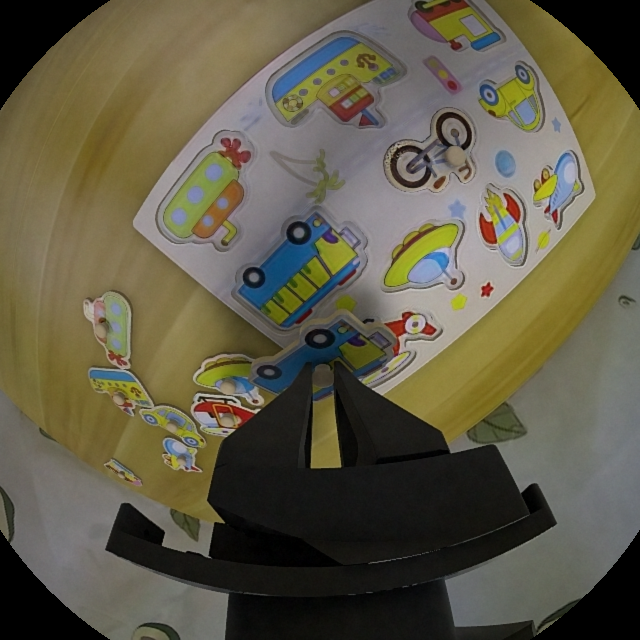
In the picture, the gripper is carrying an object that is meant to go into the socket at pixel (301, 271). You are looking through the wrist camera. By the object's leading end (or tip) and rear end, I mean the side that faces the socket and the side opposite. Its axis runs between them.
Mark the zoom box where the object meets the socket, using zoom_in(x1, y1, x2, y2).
zoom_in(60, 90, 430, 460)
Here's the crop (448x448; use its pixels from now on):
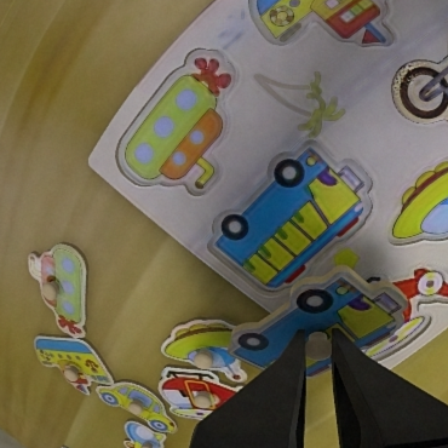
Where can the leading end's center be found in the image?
(316, 329)
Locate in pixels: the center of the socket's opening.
(292, 220)
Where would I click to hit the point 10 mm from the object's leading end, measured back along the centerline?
(317, 348)
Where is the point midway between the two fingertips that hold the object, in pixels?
(318, 341)
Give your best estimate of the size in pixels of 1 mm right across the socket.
2.2
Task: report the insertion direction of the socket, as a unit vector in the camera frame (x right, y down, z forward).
[-0.06, -0.47, 0.88]
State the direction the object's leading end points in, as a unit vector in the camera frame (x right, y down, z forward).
[-0.04, -0.69, 0.73]
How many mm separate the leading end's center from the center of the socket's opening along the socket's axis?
32 mm
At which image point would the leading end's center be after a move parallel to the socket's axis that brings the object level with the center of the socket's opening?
(312, 291)
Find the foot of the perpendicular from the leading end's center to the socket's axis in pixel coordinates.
(291, 246)
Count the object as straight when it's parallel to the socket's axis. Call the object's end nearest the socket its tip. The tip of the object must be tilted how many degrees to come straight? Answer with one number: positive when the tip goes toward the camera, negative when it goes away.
-15°
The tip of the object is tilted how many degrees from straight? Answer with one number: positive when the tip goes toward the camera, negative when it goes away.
+15°
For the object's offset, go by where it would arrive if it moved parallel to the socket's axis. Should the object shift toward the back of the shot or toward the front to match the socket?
Toward the front
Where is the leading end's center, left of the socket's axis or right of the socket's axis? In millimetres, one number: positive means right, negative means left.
8
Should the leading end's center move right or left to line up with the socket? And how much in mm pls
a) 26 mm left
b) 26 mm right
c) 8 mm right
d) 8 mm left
d
